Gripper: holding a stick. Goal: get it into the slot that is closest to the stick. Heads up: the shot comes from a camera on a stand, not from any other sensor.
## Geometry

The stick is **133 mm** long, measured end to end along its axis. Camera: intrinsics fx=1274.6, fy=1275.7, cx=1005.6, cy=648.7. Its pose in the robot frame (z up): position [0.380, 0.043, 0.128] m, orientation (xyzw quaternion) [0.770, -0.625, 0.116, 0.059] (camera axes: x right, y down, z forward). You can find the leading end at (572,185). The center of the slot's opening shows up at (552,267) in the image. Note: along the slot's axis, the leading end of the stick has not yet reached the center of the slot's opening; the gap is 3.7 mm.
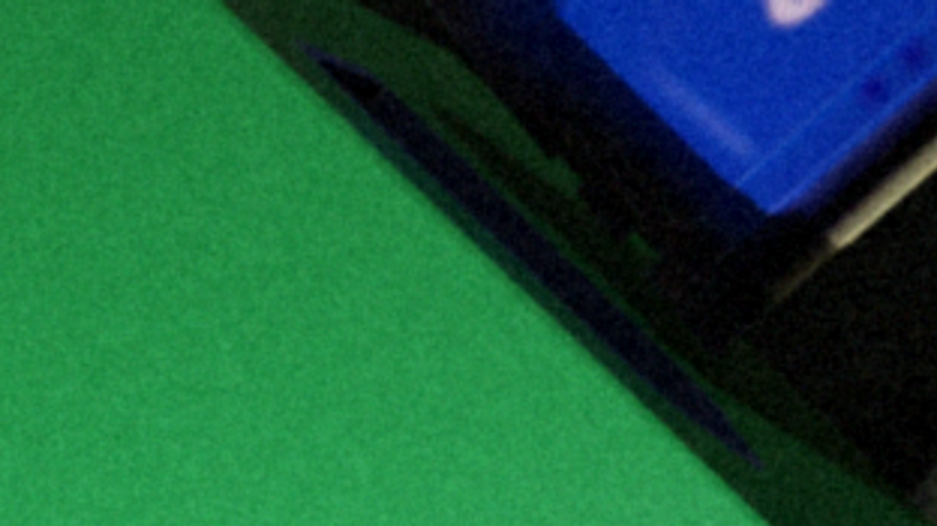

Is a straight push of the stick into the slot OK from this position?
Not yet. Tilt the stick's tail end 7° to the left, pivoting on its leading end. Move the stick 2 mm to the right and 10 mm toward the viewer. Then guide it straight in.
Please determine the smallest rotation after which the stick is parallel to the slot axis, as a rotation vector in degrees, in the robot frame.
[-3, 0, 6]
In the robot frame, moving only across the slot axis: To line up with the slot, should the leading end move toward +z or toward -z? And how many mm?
8 mm +z
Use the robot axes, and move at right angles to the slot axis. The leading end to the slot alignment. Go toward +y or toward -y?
-y
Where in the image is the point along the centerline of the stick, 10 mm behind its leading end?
(669,96)
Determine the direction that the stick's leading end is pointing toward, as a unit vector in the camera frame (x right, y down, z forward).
[-0.78, 0.61, 0.15]
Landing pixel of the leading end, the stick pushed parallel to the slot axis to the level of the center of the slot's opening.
(540,222)
